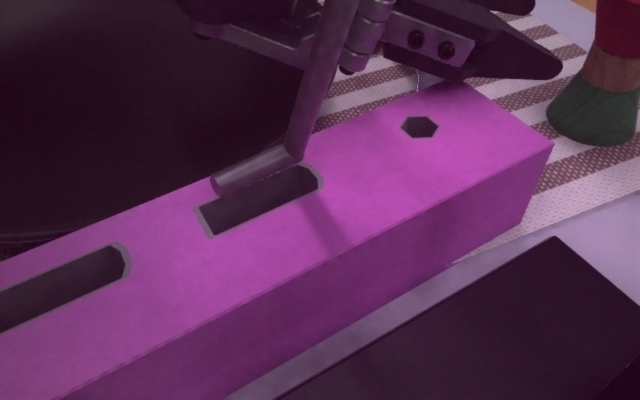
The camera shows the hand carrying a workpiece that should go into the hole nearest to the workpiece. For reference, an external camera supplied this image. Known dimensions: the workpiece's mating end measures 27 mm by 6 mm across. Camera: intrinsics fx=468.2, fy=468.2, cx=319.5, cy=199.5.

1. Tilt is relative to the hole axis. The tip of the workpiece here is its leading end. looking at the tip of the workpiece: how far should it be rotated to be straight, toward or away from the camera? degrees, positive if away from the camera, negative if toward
-16.6°
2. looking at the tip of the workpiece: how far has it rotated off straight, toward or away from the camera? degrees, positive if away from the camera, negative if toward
+16.6°
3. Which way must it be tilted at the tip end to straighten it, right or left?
right
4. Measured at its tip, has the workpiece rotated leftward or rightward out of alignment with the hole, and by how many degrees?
Leftward, 12.2°
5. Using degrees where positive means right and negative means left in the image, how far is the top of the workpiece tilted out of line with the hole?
12.2°
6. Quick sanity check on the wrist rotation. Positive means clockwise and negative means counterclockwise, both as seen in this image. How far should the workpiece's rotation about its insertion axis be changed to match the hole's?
6.1°
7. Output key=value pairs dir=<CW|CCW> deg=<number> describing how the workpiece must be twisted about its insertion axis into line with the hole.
dir=CW deg=6.1
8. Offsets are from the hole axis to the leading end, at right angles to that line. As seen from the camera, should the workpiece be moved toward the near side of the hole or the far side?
near
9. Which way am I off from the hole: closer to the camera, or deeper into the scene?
Deeper into the scene.
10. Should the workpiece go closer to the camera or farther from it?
Closer
